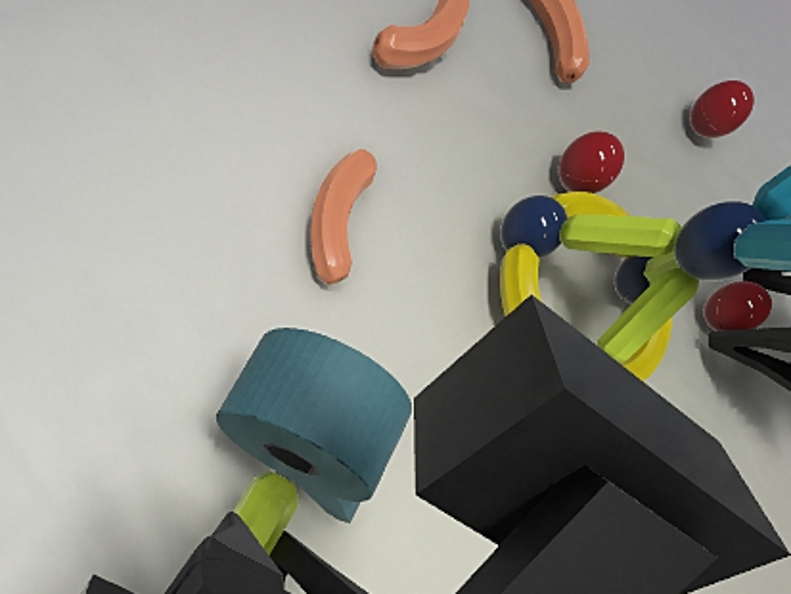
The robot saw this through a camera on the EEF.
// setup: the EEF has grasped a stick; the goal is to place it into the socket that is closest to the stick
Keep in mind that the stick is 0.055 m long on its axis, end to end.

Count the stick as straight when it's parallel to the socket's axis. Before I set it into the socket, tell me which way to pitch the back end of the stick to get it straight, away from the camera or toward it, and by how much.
Toward the camera by 14°

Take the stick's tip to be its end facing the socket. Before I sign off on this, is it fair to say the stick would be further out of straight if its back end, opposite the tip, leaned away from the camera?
Yes

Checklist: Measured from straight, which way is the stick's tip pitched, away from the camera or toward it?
The tip is pitched 14° toward the camera.
